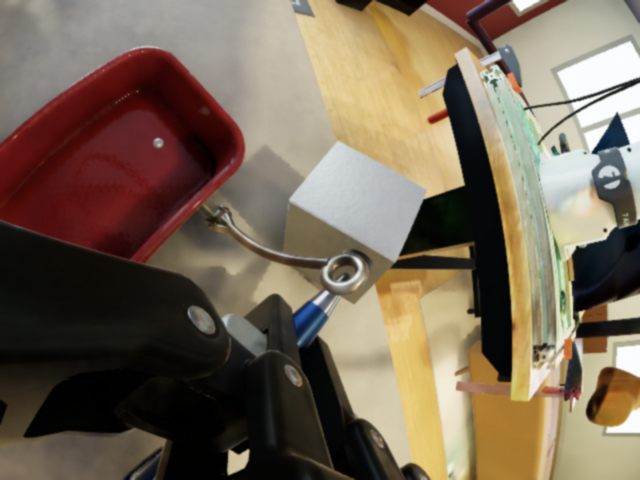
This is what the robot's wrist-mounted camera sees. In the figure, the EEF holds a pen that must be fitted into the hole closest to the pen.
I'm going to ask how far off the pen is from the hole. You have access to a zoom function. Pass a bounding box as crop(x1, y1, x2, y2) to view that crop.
crop(260, 190, 420, 350)
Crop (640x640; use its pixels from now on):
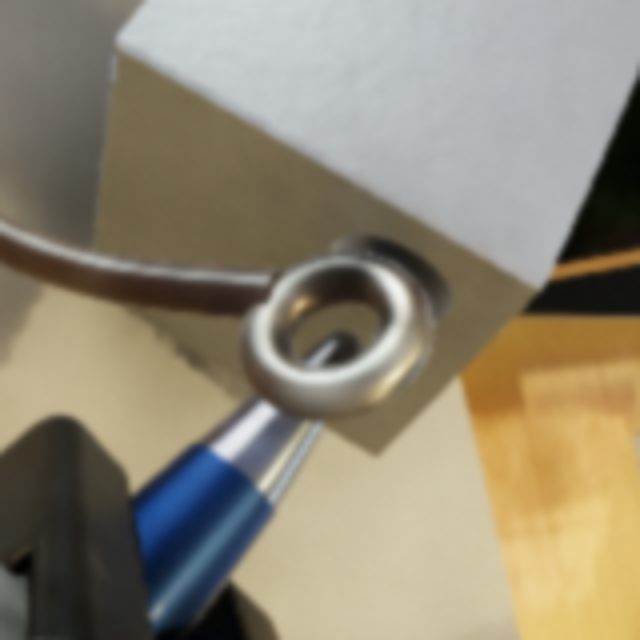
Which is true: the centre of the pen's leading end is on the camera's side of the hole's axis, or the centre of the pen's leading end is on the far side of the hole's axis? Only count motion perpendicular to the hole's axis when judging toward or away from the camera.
far side
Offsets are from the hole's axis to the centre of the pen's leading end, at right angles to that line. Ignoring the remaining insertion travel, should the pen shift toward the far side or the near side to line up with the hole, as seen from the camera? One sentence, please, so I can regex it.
It should shift toward the near side.
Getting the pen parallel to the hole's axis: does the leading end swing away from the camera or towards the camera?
away
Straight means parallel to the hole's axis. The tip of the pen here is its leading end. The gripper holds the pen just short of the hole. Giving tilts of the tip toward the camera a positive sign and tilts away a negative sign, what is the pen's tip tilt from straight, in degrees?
+3°
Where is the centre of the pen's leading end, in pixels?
(351, 340)
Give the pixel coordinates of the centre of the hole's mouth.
(391, 279)
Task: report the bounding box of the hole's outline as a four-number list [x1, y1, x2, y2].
[331, 234, 452, 321]
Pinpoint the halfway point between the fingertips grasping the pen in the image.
(77, 592)
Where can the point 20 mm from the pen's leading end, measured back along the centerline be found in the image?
(192, 527)
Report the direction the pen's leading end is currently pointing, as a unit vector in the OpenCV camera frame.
[0.63, -0.67, 0.39]
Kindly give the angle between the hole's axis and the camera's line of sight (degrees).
61°
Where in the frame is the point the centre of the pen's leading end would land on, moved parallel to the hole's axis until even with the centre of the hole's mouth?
(364, 317)
